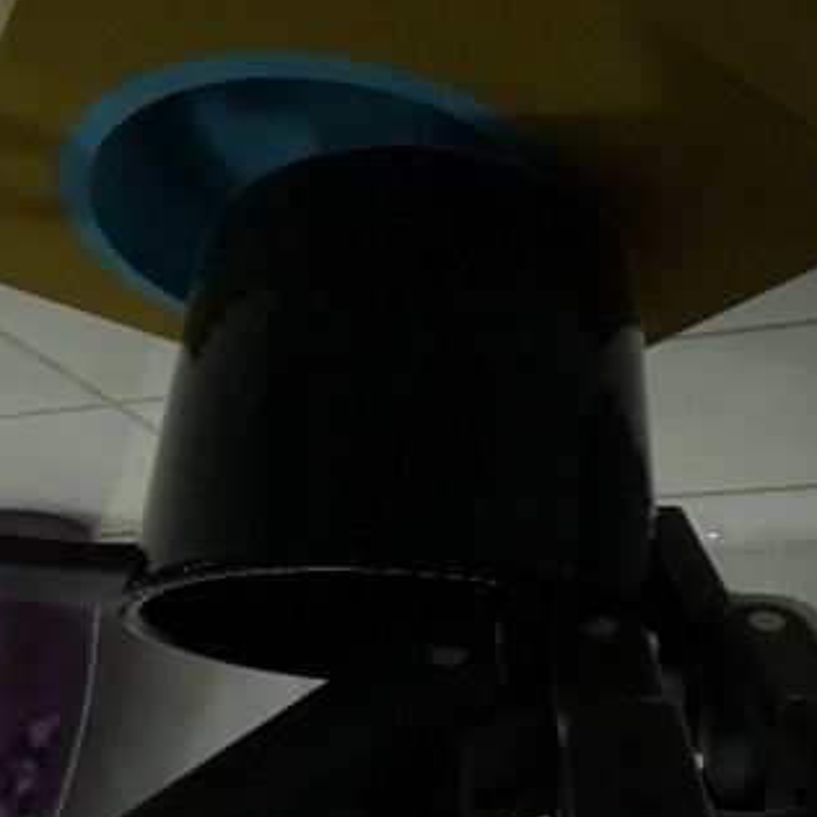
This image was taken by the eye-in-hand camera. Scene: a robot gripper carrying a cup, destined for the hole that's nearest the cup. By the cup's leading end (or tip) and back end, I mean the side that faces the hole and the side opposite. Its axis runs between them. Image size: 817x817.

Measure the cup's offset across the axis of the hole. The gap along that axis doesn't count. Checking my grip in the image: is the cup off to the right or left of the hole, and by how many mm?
Right, 14.8 mm
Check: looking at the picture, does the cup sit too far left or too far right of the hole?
Too far right
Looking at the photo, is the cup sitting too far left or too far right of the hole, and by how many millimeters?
Too far right, 14.8 mm
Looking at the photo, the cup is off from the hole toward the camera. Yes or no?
No
